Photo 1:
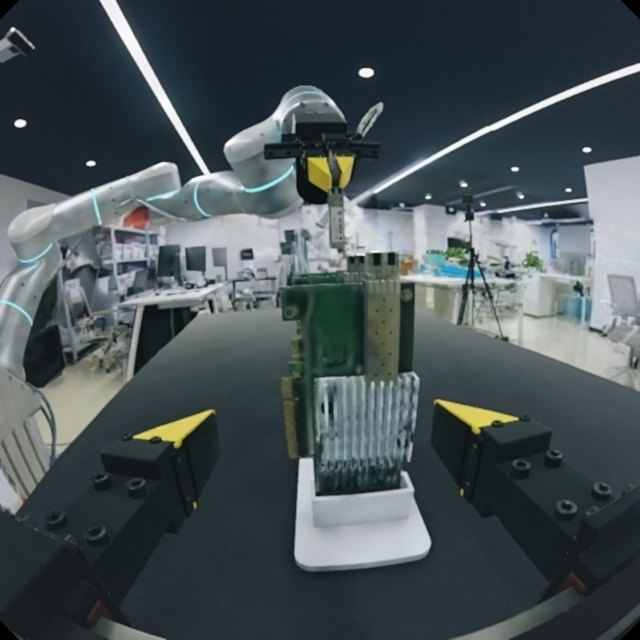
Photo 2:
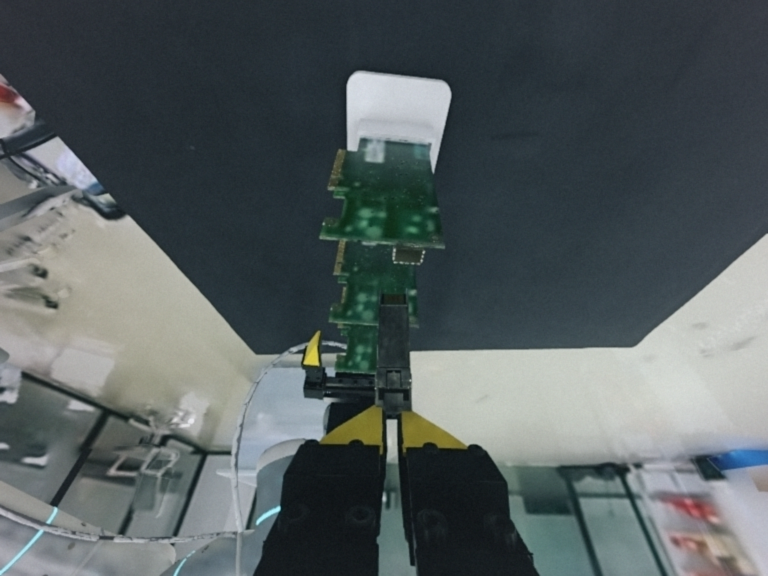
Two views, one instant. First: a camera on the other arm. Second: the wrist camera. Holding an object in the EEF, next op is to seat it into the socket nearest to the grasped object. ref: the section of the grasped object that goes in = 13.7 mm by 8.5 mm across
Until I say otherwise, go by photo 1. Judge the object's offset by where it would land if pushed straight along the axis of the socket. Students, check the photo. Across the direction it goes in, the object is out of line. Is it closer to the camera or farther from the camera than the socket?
Closer
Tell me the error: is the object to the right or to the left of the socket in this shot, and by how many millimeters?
To the left, 6 millimeters
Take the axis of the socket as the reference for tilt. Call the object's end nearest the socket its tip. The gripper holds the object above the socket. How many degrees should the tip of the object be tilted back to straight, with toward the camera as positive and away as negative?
+3°
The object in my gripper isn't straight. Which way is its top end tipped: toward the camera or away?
Toward the camera.
